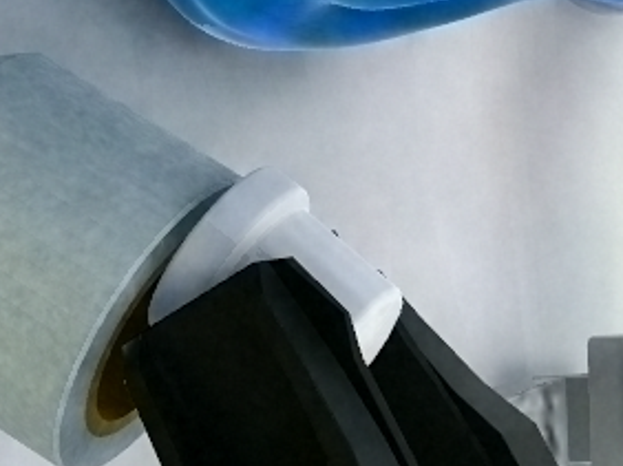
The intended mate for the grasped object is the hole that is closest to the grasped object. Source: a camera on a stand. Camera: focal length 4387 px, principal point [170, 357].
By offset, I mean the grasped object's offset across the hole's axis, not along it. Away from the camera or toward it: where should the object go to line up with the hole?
Away from it
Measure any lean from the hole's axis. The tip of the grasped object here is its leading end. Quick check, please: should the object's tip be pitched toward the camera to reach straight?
No
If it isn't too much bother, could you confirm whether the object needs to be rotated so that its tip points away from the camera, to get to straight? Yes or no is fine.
Yes
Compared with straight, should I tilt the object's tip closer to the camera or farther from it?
Farther from the camera.
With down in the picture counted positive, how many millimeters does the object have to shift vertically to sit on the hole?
12.3 mm
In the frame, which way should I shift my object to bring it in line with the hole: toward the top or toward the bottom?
bottom
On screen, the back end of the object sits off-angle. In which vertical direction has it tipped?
Down
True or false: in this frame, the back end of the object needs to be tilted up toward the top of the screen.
True
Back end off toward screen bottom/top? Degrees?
Toward screen bottom, 5°
